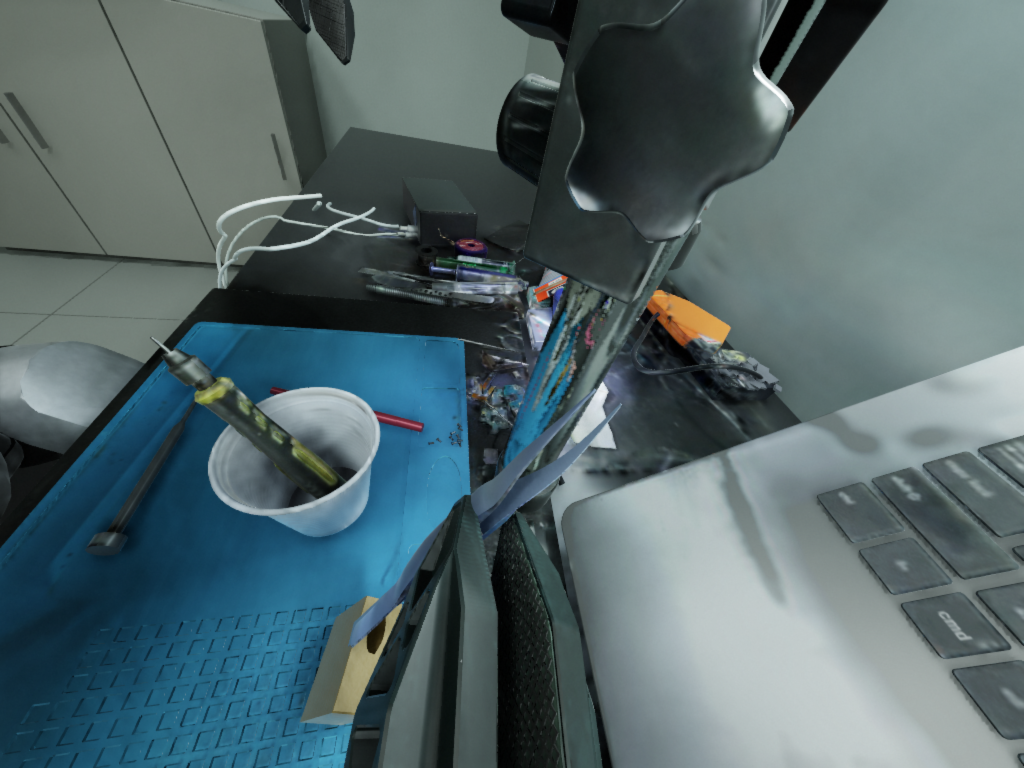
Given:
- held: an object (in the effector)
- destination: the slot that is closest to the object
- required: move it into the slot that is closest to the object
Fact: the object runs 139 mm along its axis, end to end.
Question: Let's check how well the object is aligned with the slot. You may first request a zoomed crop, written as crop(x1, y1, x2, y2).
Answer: crop(290, 600, 420, 730)
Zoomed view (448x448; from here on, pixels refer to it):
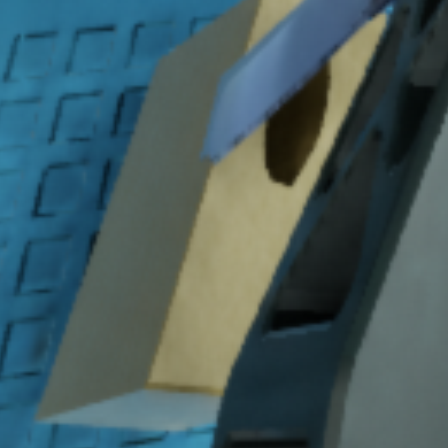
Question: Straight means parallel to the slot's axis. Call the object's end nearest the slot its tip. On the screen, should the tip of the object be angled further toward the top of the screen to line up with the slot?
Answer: Yes
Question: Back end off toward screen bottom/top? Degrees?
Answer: Toward screen top, 5°
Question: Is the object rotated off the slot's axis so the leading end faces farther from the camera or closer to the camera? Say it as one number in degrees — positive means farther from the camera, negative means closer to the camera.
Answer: -2
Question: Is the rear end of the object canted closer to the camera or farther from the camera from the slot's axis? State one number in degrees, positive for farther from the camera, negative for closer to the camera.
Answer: 2
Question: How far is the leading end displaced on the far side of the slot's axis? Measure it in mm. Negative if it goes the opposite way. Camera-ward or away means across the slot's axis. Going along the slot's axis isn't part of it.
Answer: -9.4
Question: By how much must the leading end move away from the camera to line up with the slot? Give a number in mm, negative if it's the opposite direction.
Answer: 9.4
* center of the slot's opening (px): [298, 108]
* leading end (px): [215, 118]
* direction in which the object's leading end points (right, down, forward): [-0.59, 0.67, 0.45]
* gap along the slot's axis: 1.7 mm
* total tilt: 6 degrees
